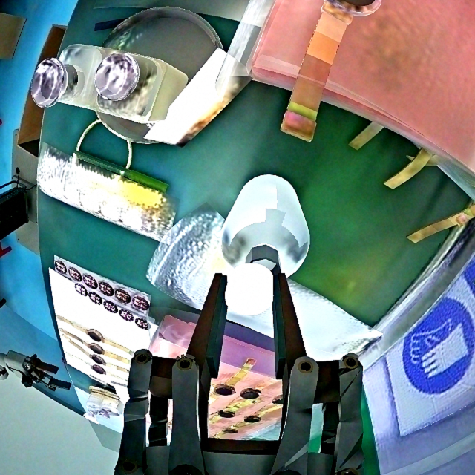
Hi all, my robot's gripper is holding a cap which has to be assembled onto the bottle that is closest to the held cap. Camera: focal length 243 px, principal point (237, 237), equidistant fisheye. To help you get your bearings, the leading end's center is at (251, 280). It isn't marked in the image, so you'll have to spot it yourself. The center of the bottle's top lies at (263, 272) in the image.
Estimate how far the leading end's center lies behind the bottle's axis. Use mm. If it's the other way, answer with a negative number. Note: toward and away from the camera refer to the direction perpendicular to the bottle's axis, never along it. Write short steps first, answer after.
Leading end at (251, 280), bottle at (263, 272)
Gap along the axis ≈ 2.7 mm
Pushed straight on, it lands at (251, 277)
Its miss has a component of 5.1 px away from the viewer
Scale that way ≈ 1.27 px/mm
Offset = 5.1 / 1.27 = 4.0 mm
Answer: 4.0
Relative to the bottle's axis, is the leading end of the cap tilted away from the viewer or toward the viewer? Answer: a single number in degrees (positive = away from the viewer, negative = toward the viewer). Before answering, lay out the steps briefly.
If it were straight, the cap would be seen about 38° from end-on
It's seen about 45° from end-on
Its tail end leans 45 - 38 = 7° away from the viewer, so its leading end points toward the viewer
Answer: -7
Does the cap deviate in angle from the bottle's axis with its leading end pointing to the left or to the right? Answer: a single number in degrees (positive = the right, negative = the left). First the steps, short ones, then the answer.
Leading end at (251, 280)
10 mm back along its center line: (250, 291)
If it were straight, that would be at (250, 290)
The difference has a component of 0.0 px to the left
At about 1.69 px/mm, that's 0.0 / 1.69 = 0.0 mm
Its tail end leans asin(0.0 / 10) = 0° that way
Answer: 0
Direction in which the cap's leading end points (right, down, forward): [0.07, -0.57, 0.82]
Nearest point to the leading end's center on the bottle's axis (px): (263, 275)
